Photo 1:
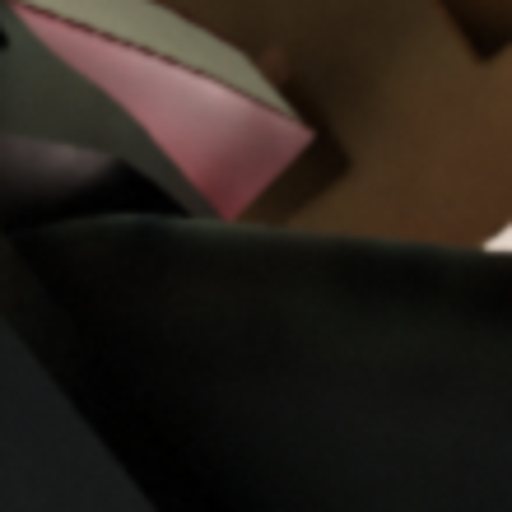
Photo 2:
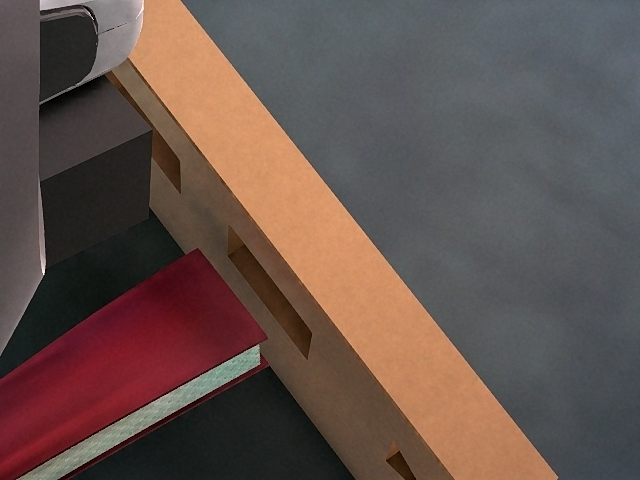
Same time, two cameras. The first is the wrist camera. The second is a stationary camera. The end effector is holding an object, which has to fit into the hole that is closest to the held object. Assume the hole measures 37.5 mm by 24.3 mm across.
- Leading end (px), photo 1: (199, 170)
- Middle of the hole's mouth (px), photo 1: (219, 180)
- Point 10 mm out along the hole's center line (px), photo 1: (185, 165)
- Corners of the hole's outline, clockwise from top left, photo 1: (94, 191), (277, 42), (356, 168), (160, 317)
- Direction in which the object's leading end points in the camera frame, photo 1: [0.55, 0.23, 0.80]
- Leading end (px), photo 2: (234, 306)
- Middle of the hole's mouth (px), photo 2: (268, 292)
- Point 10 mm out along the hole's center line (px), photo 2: (238, 313)
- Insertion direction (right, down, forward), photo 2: [0.80, -0.54, 0.27]
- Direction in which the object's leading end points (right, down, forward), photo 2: [0.80, -0.52, 0.29]
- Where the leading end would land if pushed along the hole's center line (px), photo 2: (265, 285)
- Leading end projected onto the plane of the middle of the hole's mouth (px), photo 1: (234, 185)

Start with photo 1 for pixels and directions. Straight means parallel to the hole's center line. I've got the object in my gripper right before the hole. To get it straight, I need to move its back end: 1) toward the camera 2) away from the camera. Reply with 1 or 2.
2

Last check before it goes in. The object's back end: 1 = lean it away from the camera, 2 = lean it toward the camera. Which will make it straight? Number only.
1

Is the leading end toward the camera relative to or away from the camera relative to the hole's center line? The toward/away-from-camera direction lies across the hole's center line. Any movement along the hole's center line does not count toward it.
Toward

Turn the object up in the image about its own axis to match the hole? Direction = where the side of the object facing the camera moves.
No

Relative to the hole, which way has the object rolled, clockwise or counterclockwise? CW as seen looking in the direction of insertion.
Counterclockwise
